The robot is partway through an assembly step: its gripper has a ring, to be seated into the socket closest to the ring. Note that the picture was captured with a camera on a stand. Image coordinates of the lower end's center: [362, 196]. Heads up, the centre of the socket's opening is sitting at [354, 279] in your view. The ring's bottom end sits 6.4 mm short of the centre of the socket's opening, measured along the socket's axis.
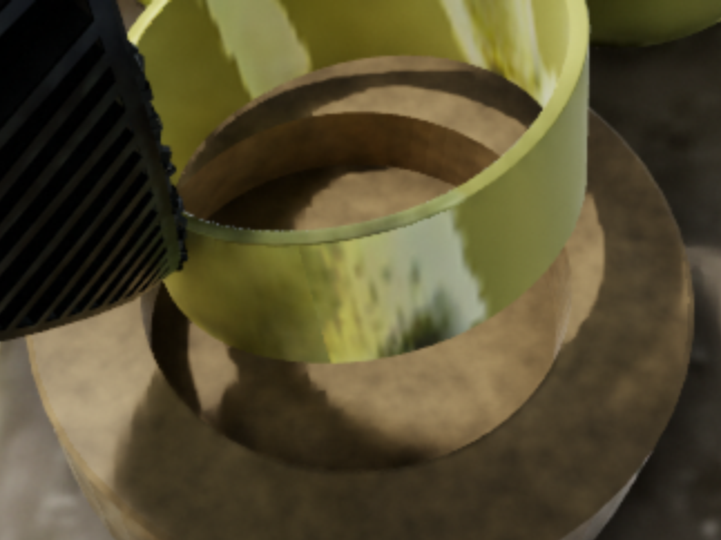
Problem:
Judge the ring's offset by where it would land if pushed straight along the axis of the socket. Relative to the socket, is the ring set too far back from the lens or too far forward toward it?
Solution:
Too far back from the lens, 7.4 mm.
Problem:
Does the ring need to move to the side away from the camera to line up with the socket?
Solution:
No
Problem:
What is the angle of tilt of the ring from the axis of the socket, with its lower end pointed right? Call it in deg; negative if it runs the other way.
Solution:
11
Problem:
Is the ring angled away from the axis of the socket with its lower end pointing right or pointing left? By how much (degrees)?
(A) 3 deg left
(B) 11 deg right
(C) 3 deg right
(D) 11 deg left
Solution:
B
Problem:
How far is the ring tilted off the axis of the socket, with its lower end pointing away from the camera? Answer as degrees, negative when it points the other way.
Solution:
-7
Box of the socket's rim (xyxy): [141, 111, 572, 471]
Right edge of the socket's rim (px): [573, 289]
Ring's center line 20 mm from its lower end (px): [335, 58]
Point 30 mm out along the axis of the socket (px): [365, 104]
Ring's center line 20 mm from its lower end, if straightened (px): [370, 72]
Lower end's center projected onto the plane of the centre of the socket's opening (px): [360, 229]
